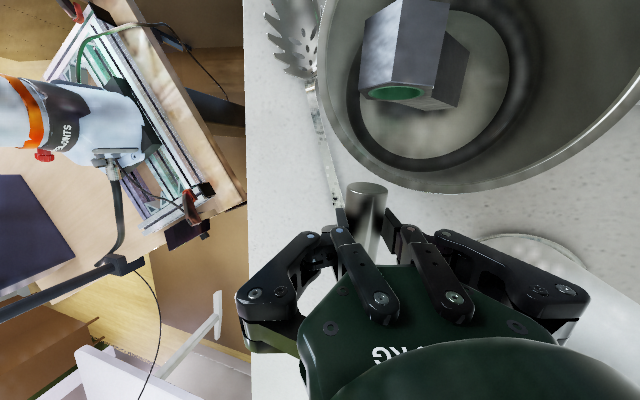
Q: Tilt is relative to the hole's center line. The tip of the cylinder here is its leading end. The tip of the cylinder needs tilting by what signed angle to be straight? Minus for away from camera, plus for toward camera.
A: -6.7°
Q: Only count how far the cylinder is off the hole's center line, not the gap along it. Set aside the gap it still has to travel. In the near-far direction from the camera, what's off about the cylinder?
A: It's too near the camera.
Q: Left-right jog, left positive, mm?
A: -10.6 mm
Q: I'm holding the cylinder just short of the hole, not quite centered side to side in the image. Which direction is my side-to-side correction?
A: Rightward.
